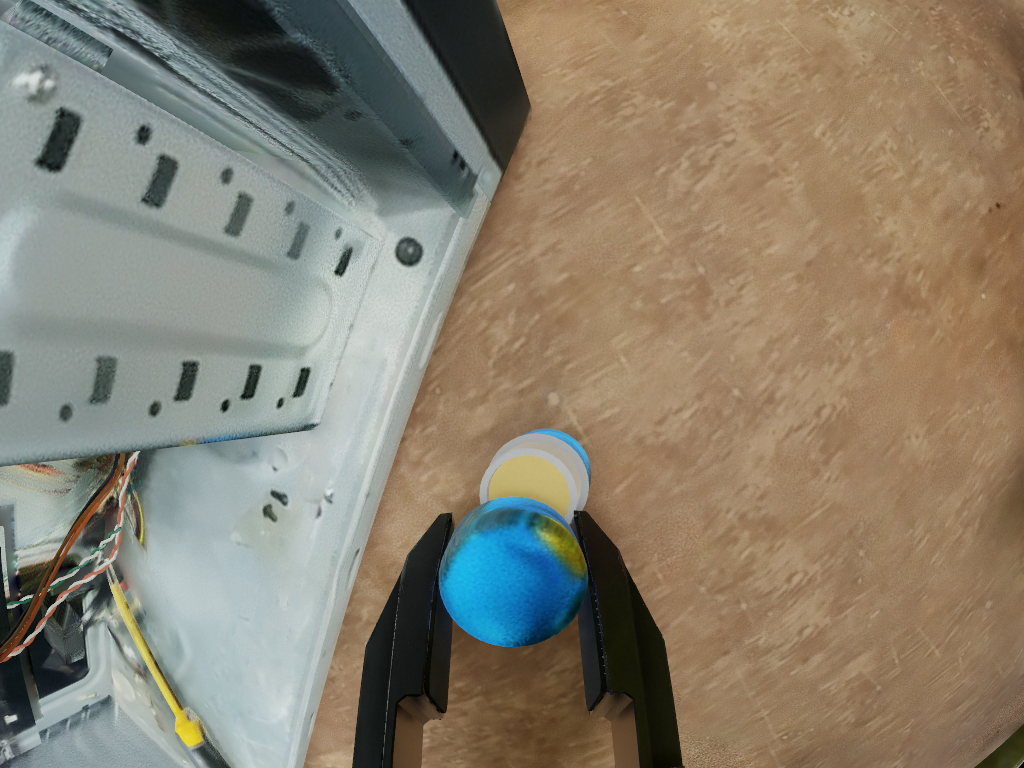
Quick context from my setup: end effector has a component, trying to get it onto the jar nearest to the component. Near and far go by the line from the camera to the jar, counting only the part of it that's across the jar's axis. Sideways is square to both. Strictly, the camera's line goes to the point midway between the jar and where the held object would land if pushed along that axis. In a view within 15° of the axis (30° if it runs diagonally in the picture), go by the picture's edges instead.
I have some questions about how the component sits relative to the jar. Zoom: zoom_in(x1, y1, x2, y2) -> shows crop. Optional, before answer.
zoom_in(330, 418, 680, 768)
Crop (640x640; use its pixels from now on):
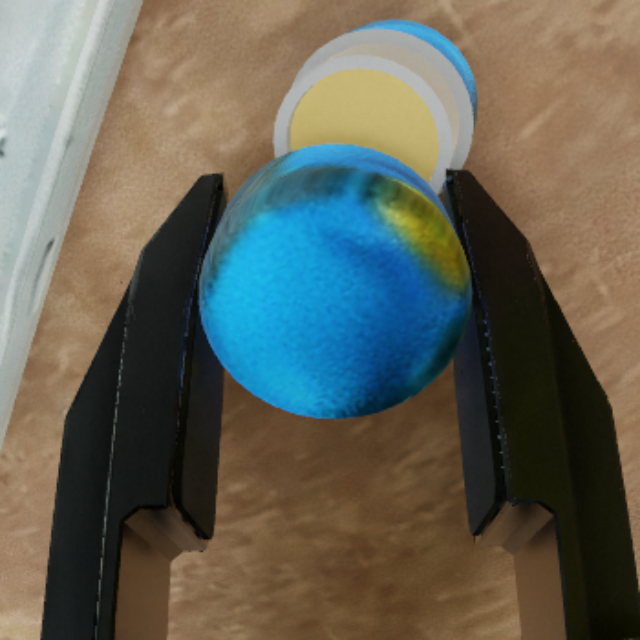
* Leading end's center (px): (335, 258)
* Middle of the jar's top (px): (361, 144)
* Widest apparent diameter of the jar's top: 182 px
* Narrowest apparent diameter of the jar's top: 173 px
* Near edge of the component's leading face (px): (398, 158)
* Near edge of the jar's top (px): (409, 68)
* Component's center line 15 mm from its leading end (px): (335, 296)
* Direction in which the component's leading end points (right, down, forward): [0.00, 0.03, 1.00]
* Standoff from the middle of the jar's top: 12 mm
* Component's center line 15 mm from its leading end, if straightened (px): (312, 297)
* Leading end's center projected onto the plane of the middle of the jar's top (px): (350, 231)
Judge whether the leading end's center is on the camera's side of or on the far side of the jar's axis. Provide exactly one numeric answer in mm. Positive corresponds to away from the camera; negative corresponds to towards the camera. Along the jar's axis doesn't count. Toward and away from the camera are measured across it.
+13
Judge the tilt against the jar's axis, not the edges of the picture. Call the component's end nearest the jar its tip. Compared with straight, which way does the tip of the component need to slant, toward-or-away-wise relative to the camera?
Toward the camera
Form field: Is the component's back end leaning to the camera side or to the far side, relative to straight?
The back end leans 7° to the camera side.
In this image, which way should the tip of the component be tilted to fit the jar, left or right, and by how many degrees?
Right, 9 degrees
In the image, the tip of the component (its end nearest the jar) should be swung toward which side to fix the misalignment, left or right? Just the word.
right
